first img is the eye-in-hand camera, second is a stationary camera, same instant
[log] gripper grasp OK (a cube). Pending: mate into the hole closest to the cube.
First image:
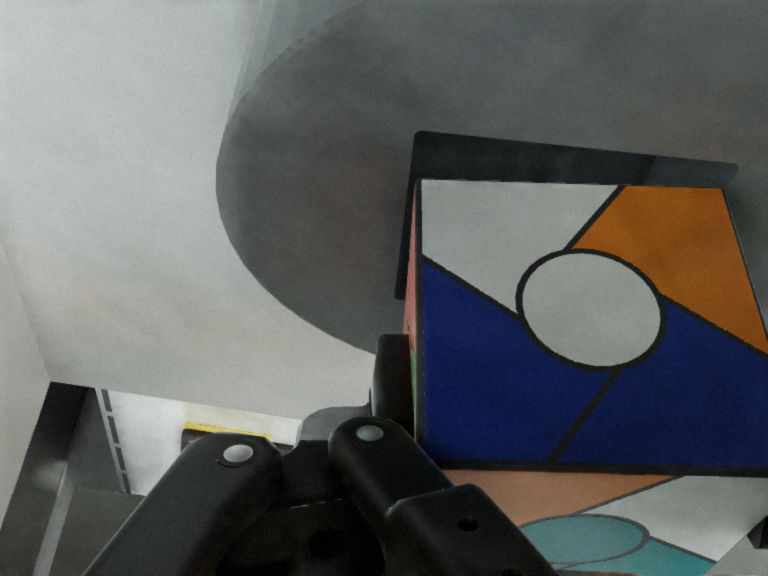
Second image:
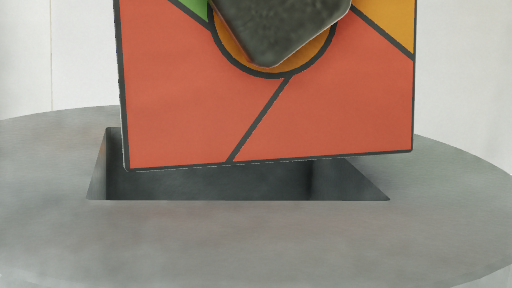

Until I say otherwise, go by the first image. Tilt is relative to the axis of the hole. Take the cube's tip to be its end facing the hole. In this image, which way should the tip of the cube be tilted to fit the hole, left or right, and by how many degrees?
Right, 5 degrees
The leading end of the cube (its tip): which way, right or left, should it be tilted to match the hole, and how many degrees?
Right, 5°
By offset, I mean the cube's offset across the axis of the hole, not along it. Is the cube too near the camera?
No
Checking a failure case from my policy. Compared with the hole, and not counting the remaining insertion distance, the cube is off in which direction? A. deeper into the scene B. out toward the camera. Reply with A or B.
A
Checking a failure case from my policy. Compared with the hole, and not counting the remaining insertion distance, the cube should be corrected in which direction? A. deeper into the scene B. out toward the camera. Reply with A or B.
B
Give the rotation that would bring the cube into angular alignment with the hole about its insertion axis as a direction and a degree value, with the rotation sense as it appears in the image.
clockwise 2 deg
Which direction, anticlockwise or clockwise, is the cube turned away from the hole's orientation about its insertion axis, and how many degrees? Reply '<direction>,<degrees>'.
anticlockwise,2
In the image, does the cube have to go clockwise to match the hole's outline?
Yes.
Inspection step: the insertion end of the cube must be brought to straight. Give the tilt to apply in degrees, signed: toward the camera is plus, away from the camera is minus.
3°
